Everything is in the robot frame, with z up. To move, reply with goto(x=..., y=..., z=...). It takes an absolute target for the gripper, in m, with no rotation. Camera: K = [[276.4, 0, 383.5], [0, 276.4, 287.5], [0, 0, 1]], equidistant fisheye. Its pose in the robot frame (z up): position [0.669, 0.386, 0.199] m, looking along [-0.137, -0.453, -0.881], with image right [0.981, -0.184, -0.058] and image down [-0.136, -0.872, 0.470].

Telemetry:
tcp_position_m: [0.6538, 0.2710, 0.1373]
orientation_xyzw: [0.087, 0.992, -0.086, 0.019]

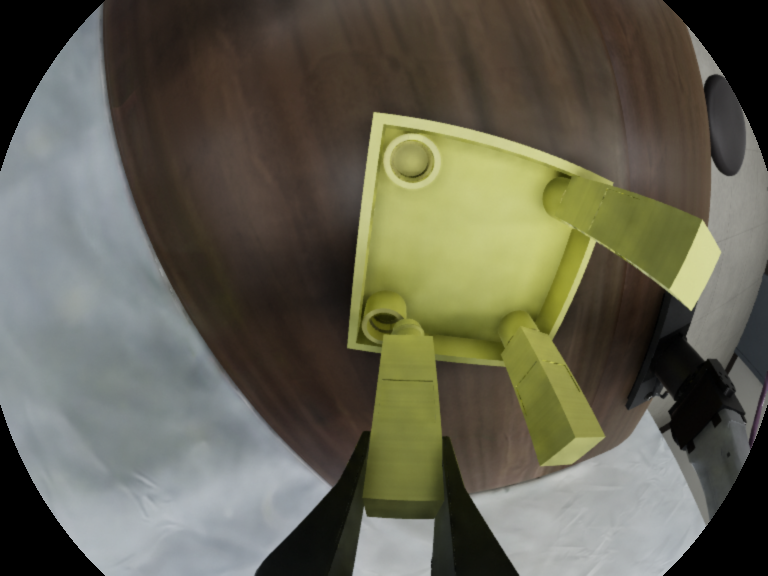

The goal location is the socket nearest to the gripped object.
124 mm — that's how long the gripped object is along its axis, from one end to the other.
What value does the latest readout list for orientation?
[0.087, 0.992, -0.086, 0.019]

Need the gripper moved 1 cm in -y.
goto(x=0.6538, y=0.2610, z=0.1373)

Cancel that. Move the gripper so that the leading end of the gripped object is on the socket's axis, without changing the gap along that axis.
goto(x=0.6379, y=0.2752, z=0.1373)
